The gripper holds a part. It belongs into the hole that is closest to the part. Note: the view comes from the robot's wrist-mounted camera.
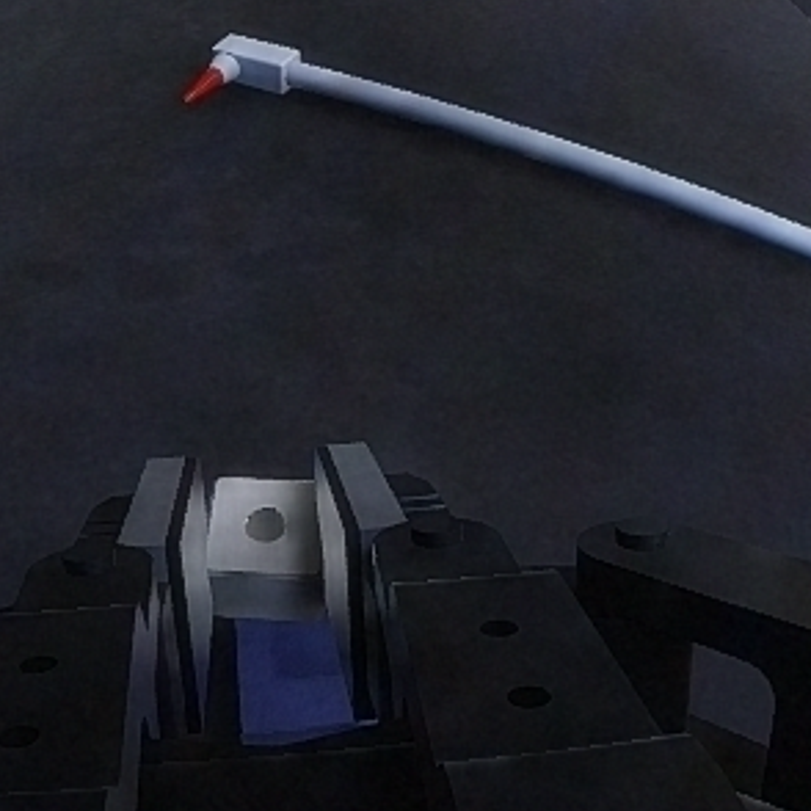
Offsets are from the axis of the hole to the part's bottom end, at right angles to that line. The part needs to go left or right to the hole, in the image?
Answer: Right

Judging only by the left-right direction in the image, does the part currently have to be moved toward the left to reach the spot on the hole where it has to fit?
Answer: No

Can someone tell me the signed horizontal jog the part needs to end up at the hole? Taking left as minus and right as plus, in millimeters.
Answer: +8 mm

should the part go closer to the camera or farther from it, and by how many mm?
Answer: farther from the camera, 5 mm

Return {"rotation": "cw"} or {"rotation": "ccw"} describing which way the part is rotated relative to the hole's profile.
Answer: {"rotation": "cw"}

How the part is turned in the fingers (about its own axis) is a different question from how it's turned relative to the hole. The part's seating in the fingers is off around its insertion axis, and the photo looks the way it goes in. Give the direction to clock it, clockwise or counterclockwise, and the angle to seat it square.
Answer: counterclockwise, 9°
